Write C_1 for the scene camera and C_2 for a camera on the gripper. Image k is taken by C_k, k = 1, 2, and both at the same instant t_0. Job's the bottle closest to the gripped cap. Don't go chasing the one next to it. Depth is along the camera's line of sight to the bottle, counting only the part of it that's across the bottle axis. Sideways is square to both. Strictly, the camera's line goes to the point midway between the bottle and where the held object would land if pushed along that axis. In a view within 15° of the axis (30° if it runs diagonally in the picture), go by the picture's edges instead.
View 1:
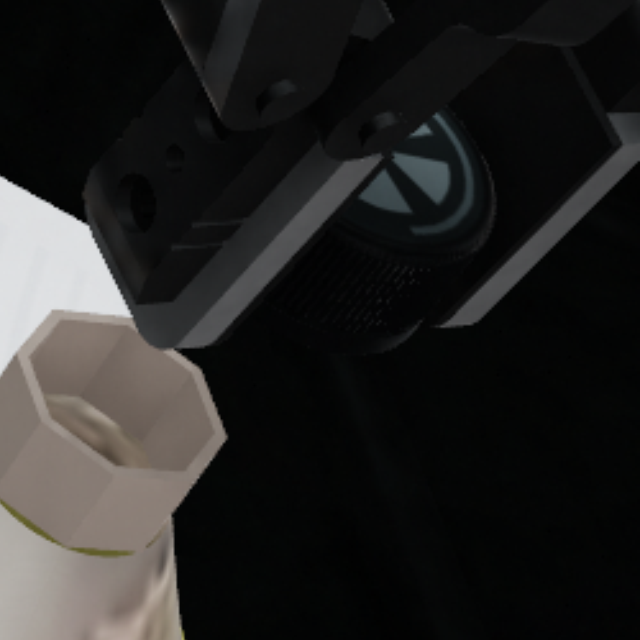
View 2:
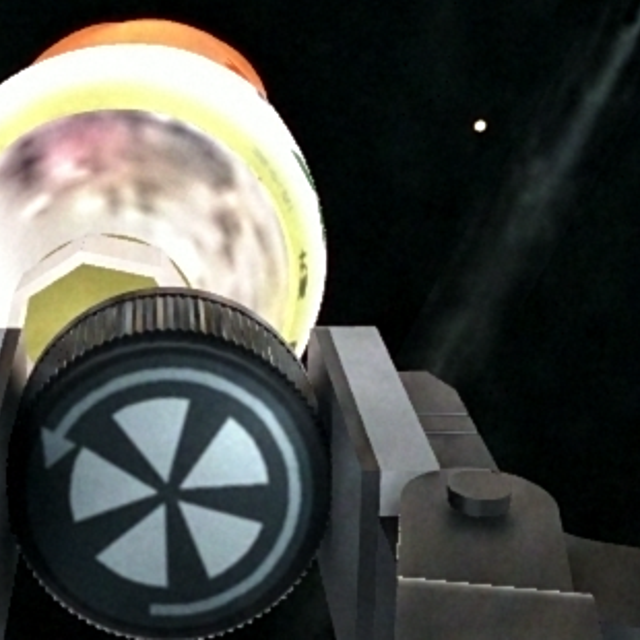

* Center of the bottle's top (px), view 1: (122, 394)
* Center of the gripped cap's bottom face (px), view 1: (297, 241)
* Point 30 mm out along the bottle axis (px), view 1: (247, 212)
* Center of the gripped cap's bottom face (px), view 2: (168, 432)
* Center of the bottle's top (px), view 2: (100, 353)
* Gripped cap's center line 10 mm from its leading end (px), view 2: (168, 468)
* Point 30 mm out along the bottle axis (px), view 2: (85, 429)
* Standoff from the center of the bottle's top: 26.3 mm
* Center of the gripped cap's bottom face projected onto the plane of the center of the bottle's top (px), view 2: (169, 364)
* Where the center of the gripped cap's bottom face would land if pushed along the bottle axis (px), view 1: (187, 398)
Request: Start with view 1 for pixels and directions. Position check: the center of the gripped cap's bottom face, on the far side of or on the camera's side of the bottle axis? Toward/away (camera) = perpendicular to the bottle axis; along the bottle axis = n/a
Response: Far side
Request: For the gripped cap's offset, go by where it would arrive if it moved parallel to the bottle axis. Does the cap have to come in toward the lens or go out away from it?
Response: in
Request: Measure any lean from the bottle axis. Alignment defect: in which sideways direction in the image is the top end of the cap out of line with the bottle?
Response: Right
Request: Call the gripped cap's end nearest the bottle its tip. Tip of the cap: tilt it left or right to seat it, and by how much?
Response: Right by 2°
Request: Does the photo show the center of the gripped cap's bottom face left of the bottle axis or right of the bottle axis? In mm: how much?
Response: 6.1 mm right
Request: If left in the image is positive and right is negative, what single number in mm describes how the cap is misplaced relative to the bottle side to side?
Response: -6.1 mm
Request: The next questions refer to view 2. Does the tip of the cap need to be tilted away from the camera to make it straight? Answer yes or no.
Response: yes
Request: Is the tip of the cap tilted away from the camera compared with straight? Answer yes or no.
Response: no
